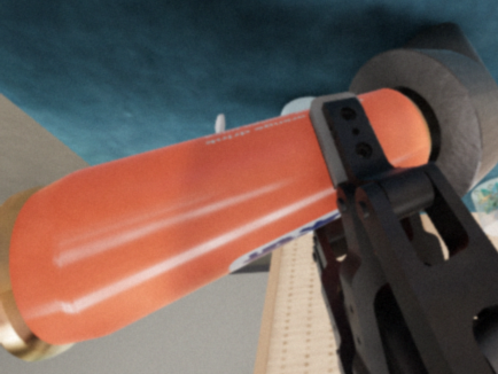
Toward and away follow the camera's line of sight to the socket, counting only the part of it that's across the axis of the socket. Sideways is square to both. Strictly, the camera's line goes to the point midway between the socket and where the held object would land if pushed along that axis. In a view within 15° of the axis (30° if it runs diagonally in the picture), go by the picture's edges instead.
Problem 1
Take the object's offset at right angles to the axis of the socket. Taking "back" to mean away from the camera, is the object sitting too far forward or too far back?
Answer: too far forward

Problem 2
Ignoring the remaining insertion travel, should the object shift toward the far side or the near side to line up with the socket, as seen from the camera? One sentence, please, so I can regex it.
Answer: It should shift toward the far side.

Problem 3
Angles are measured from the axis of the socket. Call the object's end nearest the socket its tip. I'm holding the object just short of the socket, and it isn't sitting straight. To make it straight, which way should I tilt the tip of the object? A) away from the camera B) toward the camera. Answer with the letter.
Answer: A

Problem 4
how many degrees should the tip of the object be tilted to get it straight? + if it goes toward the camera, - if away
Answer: -17°

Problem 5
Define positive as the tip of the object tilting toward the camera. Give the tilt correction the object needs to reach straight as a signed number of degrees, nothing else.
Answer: -17
